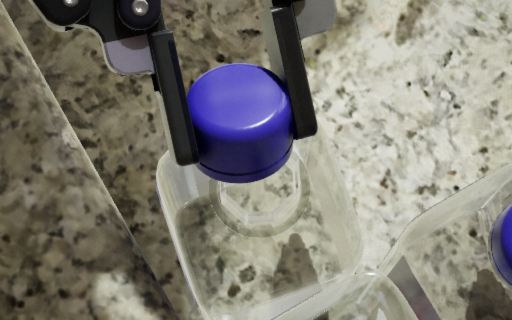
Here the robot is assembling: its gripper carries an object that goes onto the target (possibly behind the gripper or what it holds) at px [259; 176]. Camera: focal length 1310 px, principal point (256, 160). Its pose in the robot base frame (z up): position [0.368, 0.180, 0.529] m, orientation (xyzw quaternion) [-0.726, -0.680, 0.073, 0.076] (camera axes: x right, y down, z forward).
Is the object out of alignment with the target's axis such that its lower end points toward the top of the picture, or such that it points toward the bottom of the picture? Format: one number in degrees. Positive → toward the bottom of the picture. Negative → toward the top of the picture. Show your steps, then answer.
Lower end at (240, 143)
20 mm back along its center line: (236, 95)
If it were straight, that would be at (240, 127)
The difference has a component of 34.3 px toward the top of the picture
At about 3.49 px/mm, that's 34.3 / 3.49 = 9.8 mm
Its top leans asin(9.8 / 20) = 29° that way, so its lower end points toward the bottom of the picture
=> 29
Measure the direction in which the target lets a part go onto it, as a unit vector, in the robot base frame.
[0.00, 0.00, -1.00]
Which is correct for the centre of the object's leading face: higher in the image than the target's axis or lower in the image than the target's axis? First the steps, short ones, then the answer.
Lower end at (240, 143), target at (259, 176)
Gap along the axis ≈ 9.4 mm
Pushed straight on, it lands at (241, 150)
Its miss has a component of 25.5 px toward the top of the picture
Scale that way ≈ 3.29 px/mm
Offset = 25.5 / 3.29 = 7.8 mm
=> higher
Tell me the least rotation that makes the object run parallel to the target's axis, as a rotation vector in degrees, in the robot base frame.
[-1, 30, 0]
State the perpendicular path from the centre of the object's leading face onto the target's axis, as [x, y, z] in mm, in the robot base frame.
[8.1, 4.9, 0.0]
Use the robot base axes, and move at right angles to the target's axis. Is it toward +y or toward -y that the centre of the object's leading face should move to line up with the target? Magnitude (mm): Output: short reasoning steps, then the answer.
Move to the right ≈ 5.4 mm, along [0.06, 1.00, 0.00]
Move toward the bottom of the picture ≈ 7.7 mm, along [1.00, -0.06, 0.00]
y: 5.4 × 1.0 + 7.7 × -0.06 = 4.9 mm
=> +y, 4.9 mm
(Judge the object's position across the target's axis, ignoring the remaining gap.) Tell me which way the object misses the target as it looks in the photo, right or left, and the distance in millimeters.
Left, 5.4 millimeters
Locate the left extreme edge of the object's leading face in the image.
(188, 145)
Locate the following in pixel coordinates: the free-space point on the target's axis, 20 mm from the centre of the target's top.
(259, 162)
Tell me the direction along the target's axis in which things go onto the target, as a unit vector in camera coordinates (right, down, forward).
[0.00, 0.21, 0.98]
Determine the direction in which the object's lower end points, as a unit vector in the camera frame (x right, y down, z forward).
[0.05, 0.66, 0.75]
